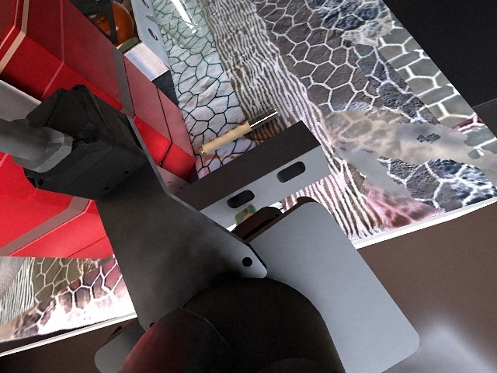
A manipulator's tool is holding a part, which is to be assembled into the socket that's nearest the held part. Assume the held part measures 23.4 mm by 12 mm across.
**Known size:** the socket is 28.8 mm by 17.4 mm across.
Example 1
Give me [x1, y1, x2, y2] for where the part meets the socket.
[180, 170, 280, 270]
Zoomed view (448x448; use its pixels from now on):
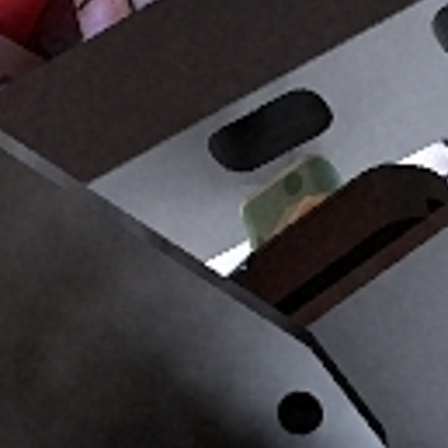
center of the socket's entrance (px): [270, 132]
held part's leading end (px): [288, 190]
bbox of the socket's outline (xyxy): [207, 88, 333, 172]
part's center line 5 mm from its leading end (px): [293, 204]
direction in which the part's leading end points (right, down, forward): [-0.24, -0.51, 0.83]
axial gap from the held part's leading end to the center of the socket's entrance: 14 mm
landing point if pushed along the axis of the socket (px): [276, 145]
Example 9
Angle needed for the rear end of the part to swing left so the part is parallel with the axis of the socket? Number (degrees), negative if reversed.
+3.5
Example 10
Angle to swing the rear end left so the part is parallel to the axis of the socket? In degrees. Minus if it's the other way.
+3.5
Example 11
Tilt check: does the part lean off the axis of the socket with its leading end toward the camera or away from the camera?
away
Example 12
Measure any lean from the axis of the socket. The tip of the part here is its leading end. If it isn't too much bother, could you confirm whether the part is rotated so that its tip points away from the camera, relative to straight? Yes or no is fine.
Yes
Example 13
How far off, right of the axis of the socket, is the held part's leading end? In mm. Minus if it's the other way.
0
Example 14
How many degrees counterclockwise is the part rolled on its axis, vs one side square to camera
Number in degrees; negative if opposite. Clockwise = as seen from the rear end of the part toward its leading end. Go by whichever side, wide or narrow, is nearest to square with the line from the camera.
+18.8
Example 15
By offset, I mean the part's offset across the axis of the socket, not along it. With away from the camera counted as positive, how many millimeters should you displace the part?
-5 mm
